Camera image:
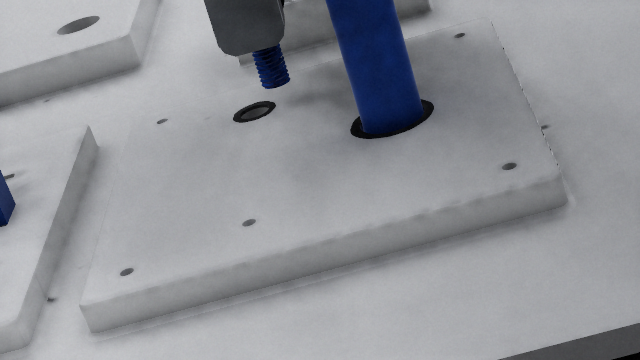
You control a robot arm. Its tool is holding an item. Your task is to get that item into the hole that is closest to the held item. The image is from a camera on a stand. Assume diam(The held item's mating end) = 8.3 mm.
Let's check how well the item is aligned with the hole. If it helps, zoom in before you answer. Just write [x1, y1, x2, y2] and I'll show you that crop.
[220, 20, 350, 150]
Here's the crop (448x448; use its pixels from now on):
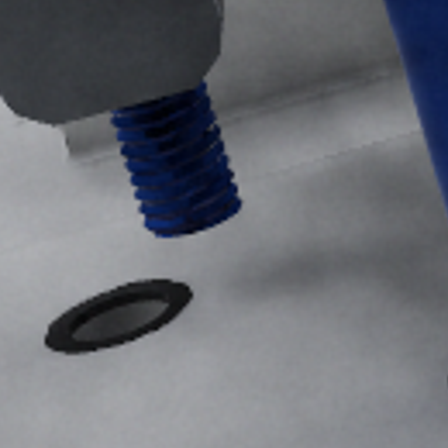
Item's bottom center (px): [193, 217]
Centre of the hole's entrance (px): [118, 315]
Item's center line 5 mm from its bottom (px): [175, 161]
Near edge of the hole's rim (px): [124, 334]
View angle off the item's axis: 72°
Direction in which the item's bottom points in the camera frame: [0.28, 0.88, 0.39]
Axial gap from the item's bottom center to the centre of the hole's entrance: 6.4 mm
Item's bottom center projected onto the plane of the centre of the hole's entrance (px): [217, 287]
